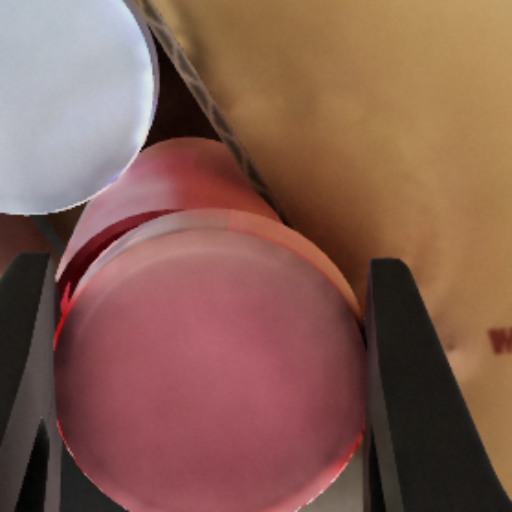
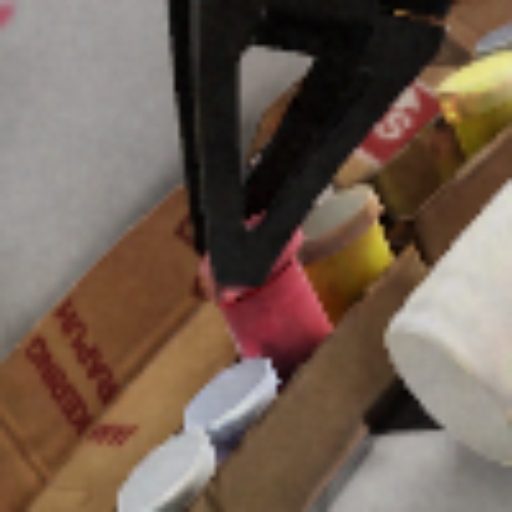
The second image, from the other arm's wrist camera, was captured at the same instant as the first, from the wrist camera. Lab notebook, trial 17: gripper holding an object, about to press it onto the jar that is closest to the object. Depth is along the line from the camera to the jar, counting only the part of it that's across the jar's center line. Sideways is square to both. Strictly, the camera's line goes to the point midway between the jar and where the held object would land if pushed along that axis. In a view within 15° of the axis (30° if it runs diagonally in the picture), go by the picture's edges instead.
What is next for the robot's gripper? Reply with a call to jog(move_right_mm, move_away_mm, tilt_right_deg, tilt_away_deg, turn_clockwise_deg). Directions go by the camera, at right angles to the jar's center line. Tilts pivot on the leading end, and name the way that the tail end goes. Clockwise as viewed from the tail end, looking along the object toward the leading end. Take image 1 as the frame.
jog(-4.2, -1.7, 1, 1, 0)
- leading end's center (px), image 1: (214,358)
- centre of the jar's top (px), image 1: (174,333)
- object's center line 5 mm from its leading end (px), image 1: (212,373)
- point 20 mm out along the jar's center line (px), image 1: (165,398)
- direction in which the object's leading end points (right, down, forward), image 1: [-0.03, -0.30, 0.95]
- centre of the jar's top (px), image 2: (255,278)
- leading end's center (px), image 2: (256,265)
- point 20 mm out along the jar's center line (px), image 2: (225,216)
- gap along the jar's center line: 2 mm
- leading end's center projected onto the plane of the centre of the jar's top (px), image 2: (258,270)
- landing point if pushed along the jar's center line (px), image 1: (215,354)
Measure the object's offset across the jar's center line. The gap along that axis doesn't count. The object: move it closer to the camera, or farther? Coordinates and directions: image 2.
Closer
